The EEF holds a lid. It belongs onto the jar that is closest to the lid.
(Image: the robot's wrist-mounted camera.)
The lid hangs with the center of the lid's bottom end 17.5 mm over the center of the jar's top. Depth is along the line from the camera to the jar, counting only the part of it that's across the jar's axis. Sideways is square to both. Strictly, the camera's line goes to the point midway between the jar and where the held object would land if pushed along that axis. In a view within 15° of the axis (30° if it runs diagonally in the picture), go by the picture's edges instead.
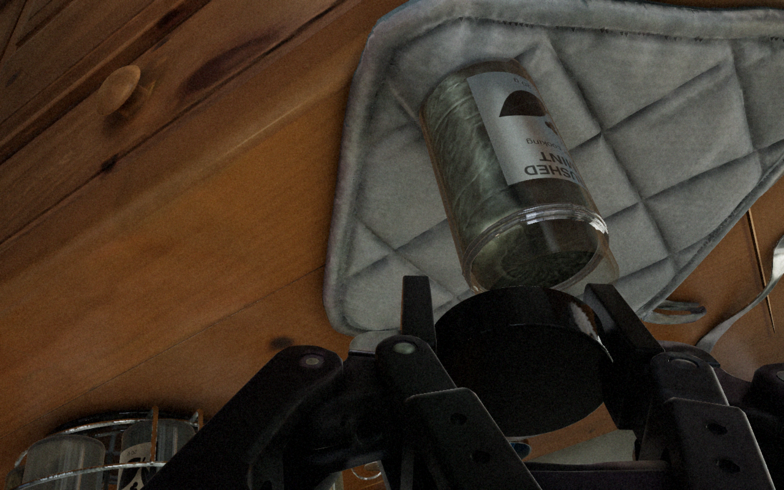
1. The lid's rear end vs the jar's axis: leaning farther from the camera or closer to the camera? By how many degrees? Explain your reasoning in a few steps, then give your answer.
Leading end at [513, 347]
10 mm back along its center line: [519, 379]
If it were straight, that would be at [525, 383]
The difference has a component of 3.8 px closer to the camera
At about 1.69 px/mm, that's 3.8 / 1.69 = 2.2 mm
Its rear end leans asin(2.2 / 10) = 13° that way, so its leading end points farther from the camera
Answer: closer, 13°
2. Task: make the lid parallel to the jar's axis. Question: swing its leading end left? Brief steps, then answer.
Leading end at [513, 347]
10 mm back along its center line: [519, 379]
If it were straight, that would be at [525, 383]
The difference has a component of 4.0 px left
At about 4.1 px/mm, that's 4.0 / 4.1 = 1.0 mm
Its rear end leans asin(1.0 / 10) = 6° that way, so its leading end points right
Answer: yes
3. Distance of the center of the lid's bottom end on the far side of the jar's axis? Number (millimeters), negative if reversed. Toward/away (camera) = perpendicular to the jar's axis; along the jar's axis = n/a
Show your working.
Leading end at [513, 347], jar at [549, 293]
Gap along the axis ≈ 17.5 mm
Pushed straight on, it lands at [496, 292]
Its miss has a component of 17.7 px closer to the camera
Scale that way ≈ 1.86 px/mm
Offset = 17.7 / 1.86 = 9.5 mm
Answer: -9.5
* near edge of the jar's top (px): [538, 254]
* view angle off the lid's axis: 51°
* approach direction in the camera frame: [-0.15, -0.77, 0.62]
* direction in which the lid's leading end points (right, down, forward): [0.02, -0.65, 0.76]
